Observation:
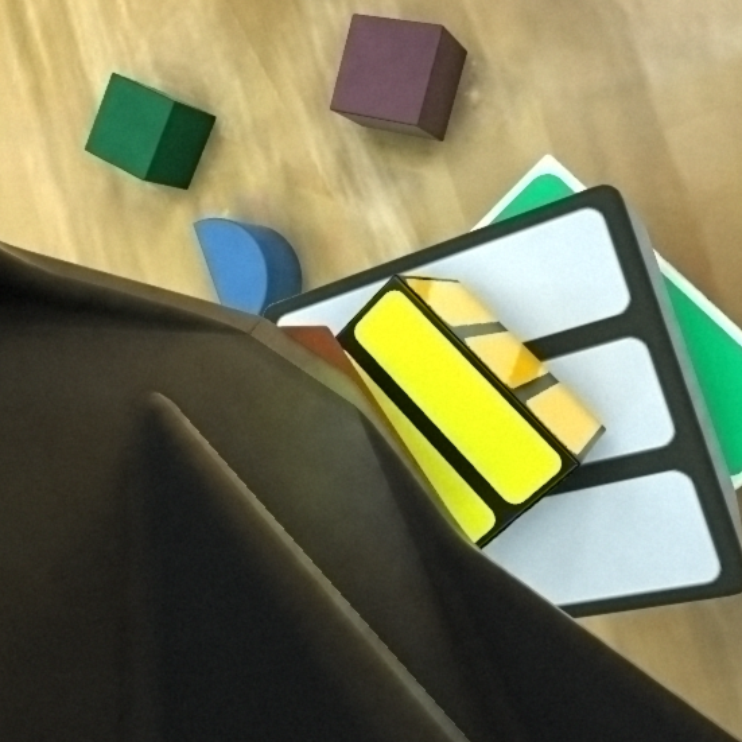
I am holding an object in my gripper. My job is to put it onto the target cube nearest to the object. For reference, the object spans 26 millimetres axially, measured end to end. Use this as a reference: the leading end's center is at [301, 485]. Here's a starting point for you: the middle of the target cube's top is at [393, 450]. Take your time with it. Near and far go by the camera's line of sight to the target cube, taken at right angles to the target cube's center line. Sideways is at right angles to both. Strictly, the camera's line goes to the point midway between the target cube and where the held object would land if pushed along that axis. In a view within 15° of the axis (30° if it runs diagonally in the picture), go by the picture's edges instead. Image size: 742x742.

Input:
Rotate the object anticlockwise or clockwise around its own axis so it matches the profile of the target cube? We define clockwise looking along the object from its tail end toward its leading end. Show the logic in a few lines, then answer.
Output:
Across its leading end, its midline runs from [241, 388] to [365, 589]
Matched to the target cube, that would run from [228, 399] to [379, 579]
So it's rolled about 9° clockwise
Answer: anticlockwise
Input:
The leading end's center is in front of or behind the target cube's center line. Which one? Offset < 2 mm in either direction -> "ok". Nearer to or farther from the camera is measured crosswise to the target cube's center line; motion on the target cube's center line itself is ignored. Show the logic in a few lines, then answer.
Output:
Leading end at [301, 485], target cube at [393, 450]
Gap along the axis ≈ 8.6 mm
Pushed straight on, it lands at [331, 471]
Its miss has a component of 65.3 px away from the viewer
Scale that way ≈ 7.95 px/mm
Offset = 65.3 / 7.95 = 8.2 mm
Answer: behind
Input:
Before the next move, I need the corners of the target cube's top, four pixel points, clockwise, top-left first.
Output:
[394, 271], [582, 465], [392, 625], [237, 437]
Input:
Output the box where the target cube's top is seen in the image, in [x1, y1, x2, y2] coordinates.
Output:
[237, 271, 582, 625]
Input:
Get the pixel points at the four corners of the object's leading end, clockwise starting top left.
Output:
[162, 447], [327, 322], [465, 531], [276, 642]
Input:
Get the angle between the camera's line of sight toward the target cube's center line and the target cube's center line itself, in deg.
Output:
21
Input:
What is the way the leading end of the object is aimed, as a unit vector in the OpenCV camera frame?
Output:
[0.45, -0.03, 0.89]
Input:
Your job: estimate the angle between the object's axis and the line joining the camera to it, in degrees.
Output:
26
